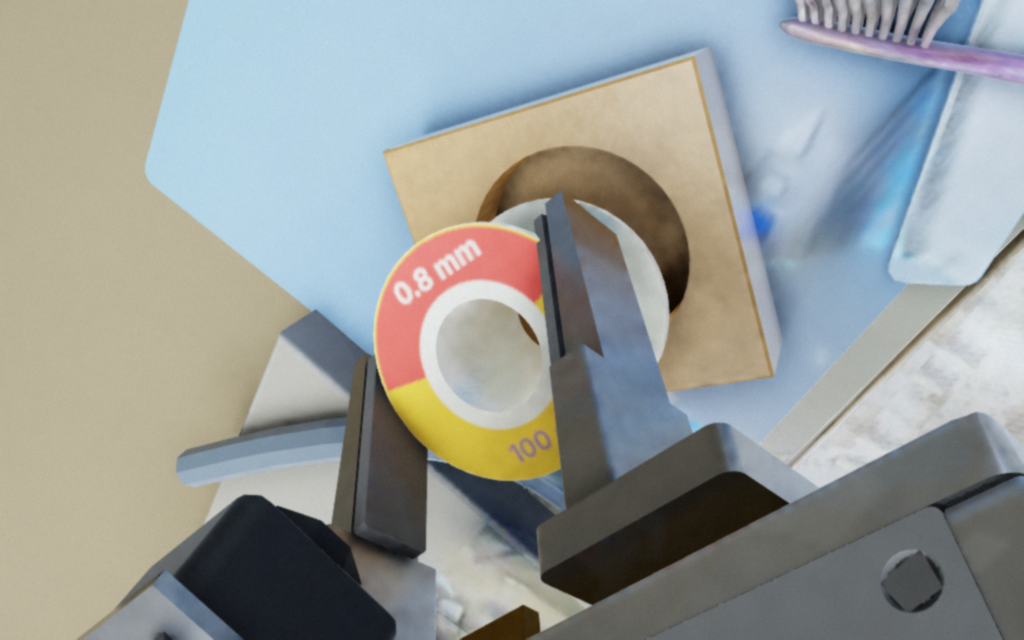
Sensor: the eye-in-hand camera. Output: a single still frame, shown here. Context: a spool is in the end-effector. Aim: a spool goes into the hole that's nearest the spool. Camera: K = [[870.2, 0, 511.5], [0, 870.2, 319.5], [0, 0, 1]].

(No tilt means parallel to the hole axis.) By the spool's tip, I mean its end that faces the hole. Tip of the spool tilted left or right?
Right

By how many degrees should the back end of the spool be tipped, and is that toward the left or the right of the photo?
3°, toward the right.

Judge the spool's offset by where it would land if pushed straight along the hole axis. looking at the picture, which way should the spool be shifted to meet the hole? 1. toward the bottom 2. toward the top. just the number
2

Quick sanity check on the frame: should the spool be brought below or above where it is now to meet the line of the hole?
Above

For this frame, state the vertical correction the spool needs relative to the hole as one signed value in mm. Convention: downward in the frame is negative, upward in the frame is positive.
+10 mm

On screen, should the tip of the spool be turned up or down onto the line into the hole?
up

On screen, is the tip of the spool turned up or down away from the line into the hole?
down

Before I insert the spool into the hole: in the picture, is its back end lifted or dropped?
Lifted

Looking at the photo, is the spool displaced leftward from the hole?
Yes
